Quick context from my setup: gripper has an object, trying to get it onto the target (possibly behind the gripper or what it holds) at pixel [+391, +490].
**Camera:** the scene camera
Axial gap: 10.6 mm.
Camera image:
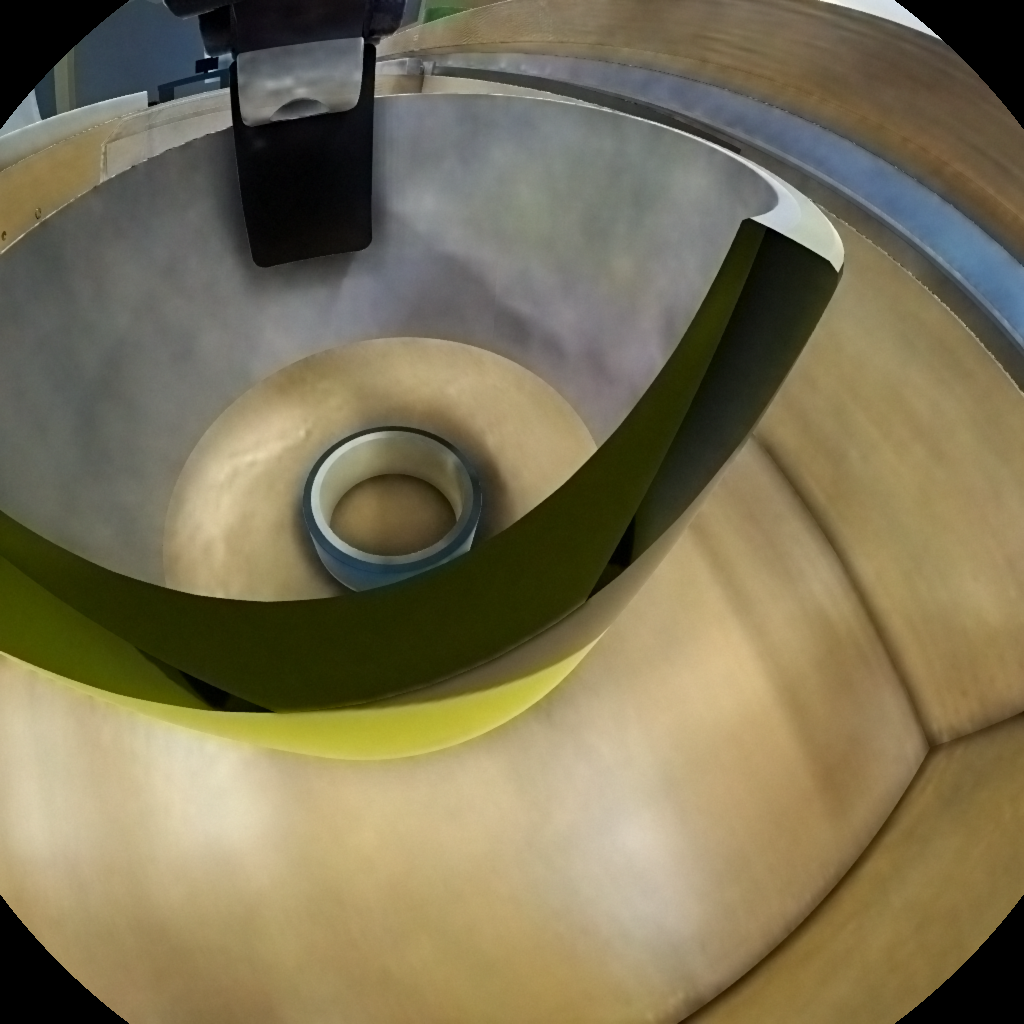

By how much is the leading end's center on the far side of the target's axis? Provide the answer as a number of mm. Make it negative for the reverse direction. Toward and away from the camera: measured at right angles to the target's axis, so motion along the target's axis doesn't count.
-4.4
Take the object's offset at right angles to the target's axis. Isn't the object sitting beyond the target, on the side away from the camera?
No
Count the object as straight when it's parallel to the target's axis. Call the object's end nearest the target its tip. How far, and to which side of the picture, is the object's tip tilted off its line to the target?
7° to the right
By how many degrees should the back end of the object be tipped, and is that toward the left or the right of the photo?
7°, toward the right.
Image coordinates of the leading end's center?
(369, 475)
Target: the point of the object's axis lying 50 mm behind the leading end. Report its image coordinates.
(300, 147)
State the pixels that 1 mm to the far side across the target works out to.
4.3
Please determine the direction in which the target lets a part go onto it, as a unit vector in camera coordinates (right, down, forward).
[-0.20, 0.55, 0.81]
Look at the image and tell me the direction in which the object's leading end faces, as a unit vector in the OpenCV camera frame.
[-0.08, 0.55, 0.83]
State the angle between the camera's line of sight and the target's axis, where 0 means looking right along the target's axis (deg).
36°
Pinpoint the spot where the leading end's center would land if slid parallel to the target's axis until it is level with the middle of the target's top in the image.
(372, 511)
